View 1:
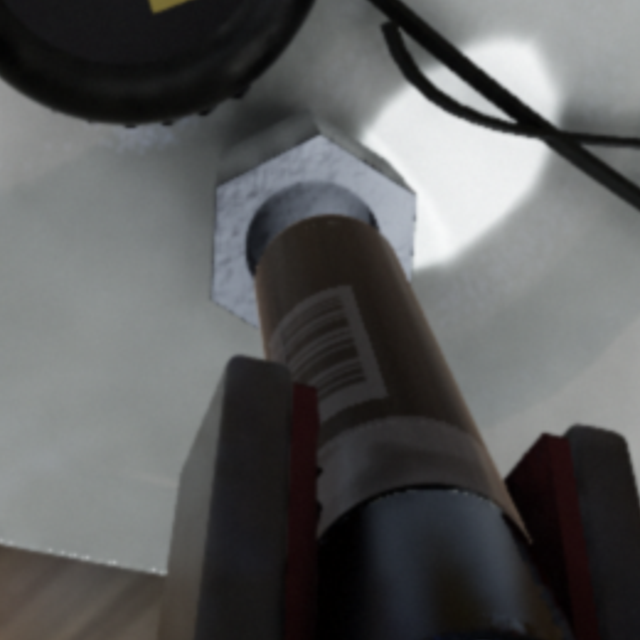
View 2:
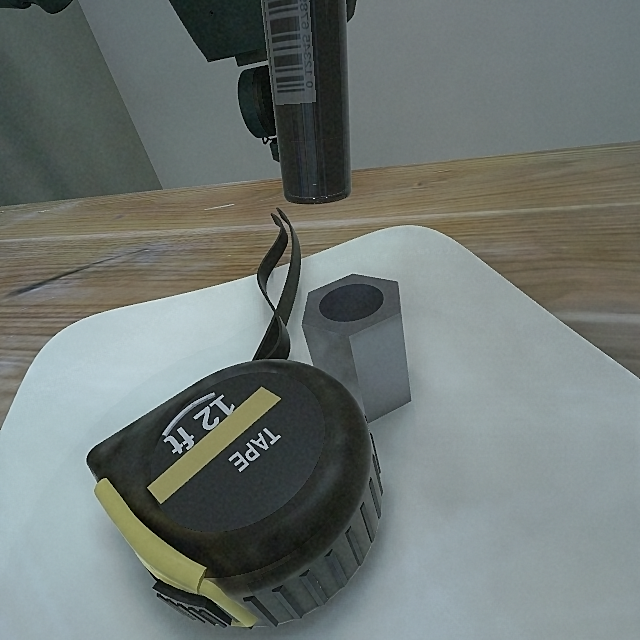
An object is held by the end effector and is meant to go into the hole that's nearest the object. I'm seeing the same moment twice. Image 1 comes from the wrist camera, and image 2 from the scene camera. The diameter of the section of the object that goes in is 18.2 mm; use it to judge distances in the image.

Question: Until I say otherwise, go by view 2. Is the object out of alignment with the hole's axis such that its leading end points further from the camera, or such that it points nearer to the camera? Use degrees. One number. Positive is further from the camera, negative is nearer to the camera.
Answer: -7

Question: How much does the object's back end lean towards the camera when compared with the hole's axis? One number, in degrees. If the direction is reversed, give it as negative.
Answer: -7

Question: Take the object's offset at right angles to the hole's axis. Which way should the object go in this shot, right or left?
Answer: It should go right.

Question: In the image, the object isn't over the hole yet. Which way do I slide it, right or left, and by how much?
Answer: Right, 3.3 mm

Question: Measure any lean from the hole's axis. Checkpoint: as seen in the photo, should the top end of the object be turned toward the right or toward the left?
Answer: left

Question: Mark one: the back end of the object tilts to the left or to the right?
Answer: right

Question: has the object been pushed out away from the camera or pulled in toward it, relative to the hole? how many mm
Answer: pulled in toward the camera, 2.0 mm

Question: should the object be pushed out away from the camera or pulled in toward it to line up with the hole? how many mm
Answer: pushed out away from the camera, 2.0 mm

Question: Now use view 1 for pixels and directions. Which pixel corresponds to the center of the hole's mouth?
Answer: (313,248)

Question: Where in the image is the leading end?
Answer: (326,279)

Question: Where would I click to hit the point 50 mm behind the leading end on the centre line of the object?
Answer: (396,513)

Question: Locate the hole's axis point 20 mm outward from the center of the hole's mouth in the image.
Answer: (322,278)

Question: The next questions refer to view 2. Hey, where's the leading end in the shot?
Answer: (318,197)

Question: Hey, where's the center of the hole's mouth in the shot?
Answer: (350,301)

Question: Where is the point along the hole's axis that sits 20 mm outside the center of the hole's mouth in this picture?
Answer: (340,246)

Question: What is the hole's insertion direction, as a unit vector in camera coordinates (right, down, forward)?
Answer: [0.20, 0.79, 0.58]

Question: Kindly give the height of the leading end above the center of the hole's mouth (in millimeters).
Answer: 36.5 mm

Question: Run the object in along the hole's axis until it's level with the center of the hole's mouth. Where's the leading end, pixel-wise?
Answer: (341,307)

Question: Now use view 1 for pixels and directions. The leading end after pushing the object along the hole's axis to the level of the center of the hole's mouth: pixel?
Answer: (310,223)
